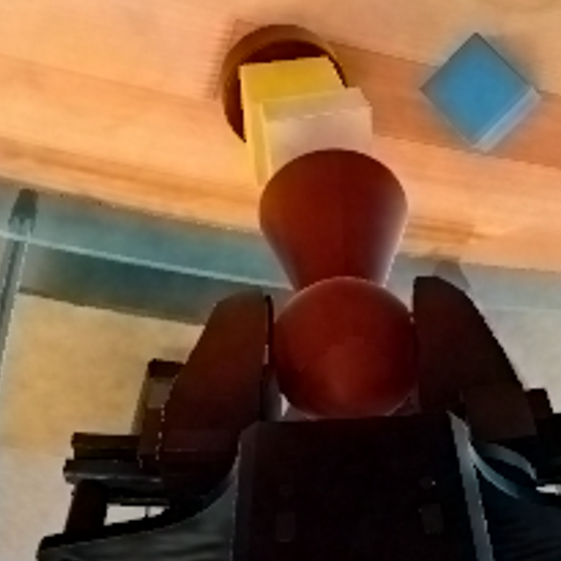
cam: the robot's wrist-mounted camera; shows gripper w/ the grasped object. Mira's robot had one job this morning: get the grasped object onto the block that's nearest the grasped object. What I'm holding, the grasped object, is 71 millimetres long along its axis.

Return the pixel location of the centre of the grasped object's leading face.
[333, 211]
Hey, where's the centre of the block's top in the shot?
[322, 161]
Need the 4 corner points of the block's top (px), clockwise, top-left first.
[265, 122], [371, 106], [376, 196], [276, 213]
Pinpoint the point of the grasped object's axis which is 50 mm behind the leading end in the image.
[342, 335]
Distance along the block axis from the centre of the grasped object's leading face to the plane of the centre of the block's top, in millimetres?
11.9 mm
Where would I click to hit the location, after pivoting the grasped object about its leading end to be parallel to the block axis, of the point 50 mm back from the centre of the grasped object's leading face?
[381, 334]
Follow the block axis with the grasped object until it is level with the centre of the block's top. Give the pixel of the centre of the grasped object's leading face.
[324, 189]
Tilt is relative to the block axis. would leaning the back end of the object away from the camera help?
yes
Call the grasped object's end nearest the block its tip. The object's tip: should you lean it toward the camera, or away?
toward
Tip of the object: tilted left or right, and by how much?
Right by 9°
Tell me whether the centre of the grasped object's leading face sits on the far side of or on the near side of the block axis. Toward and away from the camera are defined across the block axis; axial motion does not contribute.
far side
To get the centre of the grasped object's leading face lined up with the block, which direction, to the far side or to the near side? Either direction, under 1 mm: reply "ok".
near side
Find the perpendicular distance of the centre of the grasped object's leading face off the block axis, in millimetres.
8.9 mm
